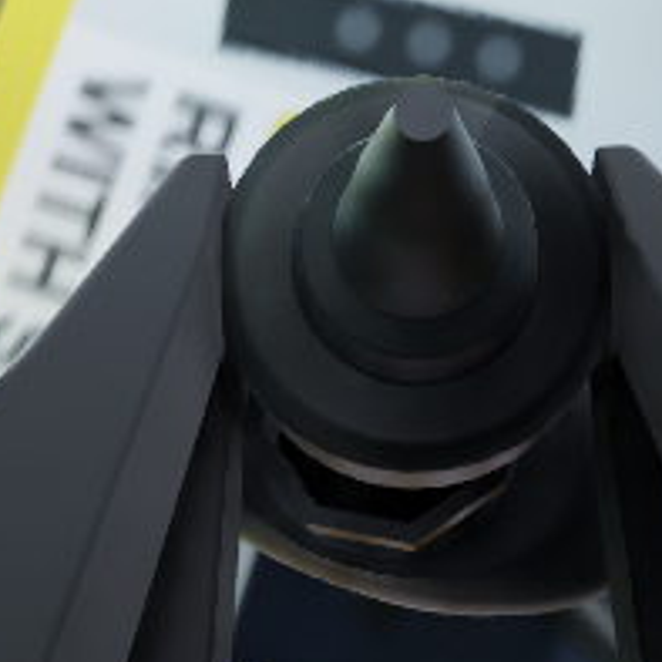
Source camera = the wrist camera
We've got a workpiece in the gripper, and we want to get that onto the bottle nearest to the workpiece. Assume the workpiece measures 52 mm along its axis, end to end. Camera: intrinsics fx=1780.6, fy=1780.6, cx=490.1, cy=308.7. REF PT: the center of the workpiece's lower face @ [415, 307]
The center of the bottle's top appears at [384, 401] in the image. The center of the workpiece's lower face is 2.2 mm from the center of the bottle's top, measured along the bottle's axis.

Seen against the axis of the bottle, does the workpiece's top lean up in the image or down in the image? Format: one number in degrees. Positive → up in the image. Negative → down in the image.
-1

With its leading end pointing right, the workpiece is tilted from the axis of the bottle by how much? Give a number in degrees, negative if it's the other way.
-1

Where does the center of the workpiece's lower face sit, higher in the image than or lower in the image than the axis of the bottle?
higher

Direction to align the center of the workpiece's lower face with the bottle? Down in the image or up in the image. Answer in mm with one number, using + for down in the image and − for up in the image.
7

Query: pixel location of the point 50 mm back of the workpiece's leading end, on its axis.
[423, 125]

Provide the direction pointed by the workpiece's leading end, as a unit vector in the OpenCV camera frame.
[-0.05, 0.16, 0.99]

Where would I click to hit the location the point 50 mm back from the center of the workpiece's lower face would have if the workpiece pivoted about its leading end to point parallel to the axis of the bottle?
[409, 113]

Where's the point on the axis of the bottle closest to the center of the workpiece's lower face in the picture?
[384, 397]

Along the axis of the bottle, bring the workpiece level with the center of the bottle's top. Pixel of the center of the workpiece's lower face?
[415, 312]
